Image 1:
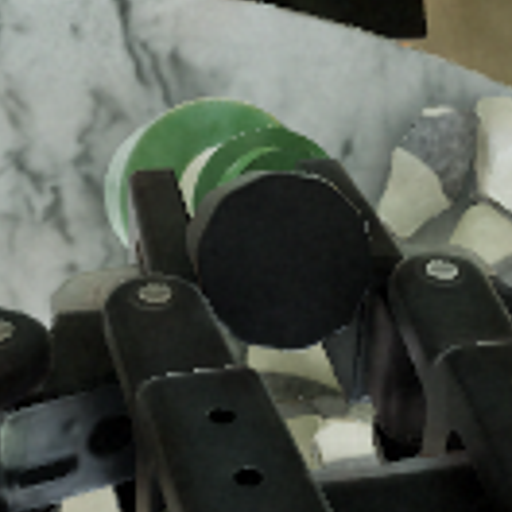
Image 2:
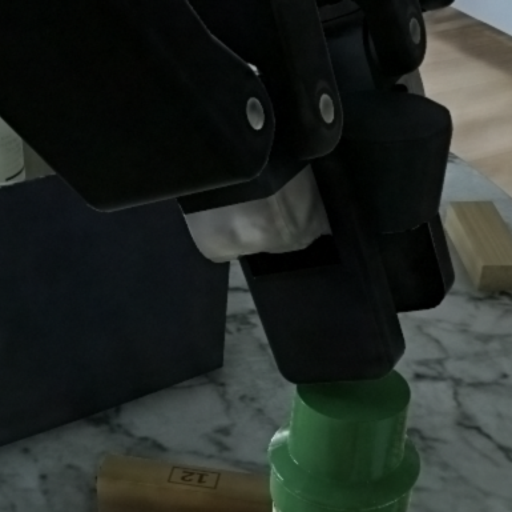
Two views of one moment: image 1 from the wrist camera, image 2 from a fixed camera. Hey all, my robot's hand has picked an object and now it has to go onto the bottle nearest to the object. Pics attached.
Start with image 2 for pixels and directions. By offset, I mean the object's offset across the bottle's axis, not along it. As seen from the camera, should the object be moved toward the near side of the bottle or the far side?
near
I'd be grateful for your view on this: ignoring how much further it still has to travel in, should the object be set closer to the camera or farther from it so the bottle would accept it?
closer
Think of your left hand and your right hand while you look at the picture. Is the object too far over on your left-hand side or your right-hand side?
It's too far over on the left-hand side.
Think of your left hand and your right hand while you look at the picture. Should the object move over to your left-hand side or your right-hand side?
It should move over to the right-hand side.
